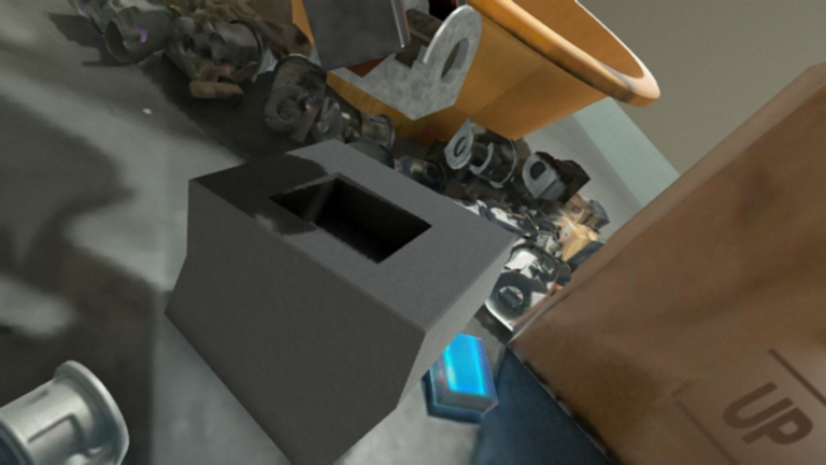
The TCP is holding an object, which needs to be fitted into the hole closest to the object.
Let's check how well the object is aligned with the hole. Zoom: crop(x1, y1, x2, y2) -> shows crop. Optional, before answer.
crop(40, 0, 490, 450)
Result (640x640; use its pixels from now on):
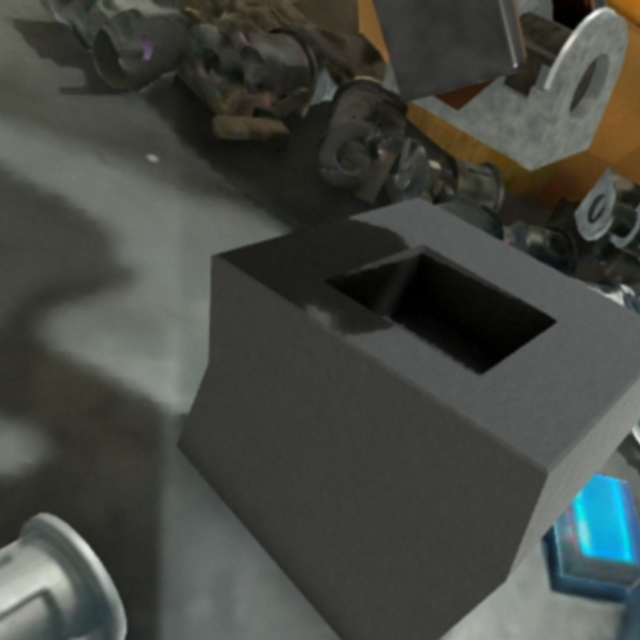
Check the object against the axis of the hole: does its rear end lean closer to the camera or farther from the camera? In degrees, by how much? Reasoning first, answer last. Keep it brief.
If it were straight, the object would be seen about 75° from end-on
It's seen about 72° from end-on
Its rear end leans 75 - 72 = 3° closer to the camera, so its leading end points farther from the camera
Final answer: Closer, 3°
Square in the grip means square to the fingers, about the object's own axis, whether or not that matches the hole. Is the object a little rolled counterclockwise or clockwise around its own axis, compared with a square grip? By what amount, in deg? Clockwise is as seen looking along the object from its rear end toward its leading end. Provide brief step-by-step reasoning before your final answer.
Across its leading end, its midline runs from (423, 81) to (561, 159)
Square in the fingers, that would run from (425, 81) to (560, 159)
So it's rolled about 2° counterclockwise
Final answer: Counterclockwise, 2°
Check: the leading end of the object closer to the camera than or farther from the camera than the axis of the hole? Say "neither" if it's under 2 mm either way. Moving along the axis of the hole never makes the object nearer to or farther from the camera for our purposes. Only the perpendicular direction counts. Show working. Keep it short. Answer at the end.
Leading end at (490, 119), hole at (446, 301)
Gap along the axis ≈ 35.6 mm
Pushed straight in, it lands at (455, 263)
Its miss has a component of 39.0 px farther from the camera
Scale that way ≈ 2.1 px/mm
Offset = 39.0 / 2.1 = 18.6 mm
Final answer: Farther
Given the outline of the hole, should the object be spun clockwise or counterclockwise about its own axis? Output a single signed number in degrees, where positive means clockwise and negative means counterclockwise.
3
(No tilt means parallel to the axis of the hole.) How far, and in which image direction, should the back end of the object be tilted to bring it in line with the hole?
4° to the left
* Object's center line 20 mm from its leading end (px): (521, 23)
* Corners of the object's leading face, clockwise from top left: (382, 86), (459, 77), (588, 148), (530, 171)
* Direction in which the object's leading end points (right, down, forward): [-0.33, 0.77, 0.55]
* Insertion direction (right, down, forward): [-0.27, 0.81, 0.51]
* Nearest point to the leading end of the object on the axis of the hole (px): (484, 144)
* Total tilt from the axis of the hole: 5°
